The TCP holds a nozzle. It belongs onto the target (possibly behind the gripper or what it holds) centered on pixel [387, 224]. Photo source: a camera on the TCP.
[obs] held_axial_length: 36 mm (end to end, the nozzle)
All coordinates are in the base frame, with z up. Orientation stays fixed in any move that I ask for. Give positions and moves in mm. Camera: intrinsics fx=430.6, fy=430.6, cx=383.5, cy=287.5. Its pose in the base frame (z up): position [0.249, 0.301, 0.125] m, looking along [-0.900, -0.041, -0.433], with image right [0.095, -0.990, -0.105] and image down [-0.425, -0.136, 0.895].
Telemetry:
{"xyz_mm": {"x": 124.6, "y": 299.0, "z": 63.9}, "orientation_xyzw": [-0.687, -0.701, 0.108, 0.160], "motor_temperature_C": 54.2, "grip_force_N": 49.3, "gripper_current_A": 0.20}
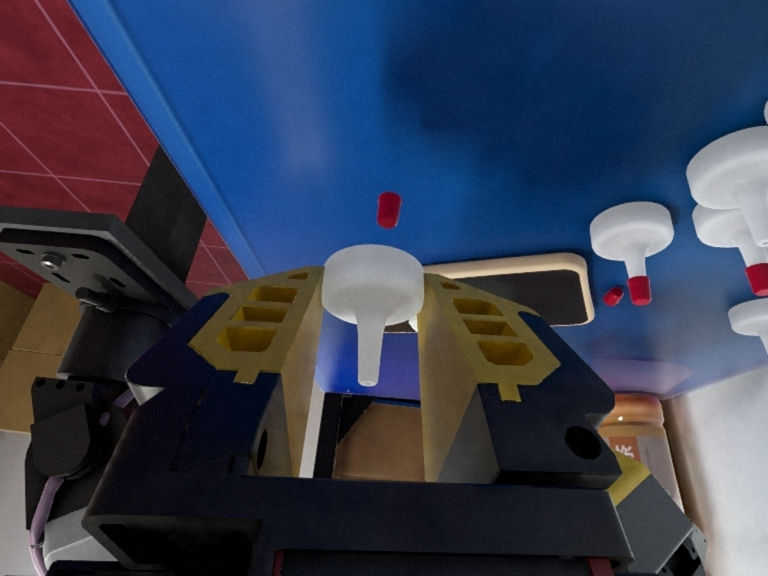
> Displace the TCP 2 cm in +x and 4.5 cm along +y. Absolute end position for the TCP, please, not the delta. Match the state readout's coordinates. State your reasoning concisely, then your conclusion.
Now at {"x": 124.6, "y": 299.0, "z": 63.9}
Move by {"x": 20.0, "y": 45.0, "z": 0.0}
x: 124.6 + 20.0 = 144.6
y: 299.0 + 45.0 = 344.0
z: 63.9 + 0.0 = 63.9
=> {"x": 144.6, "y": 344.0, "z": 63.9}
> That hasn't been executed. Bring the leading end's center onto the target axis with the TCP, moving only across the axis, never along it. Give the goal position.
{"x": 122.8, "y": 296.7, "z": 63.9}
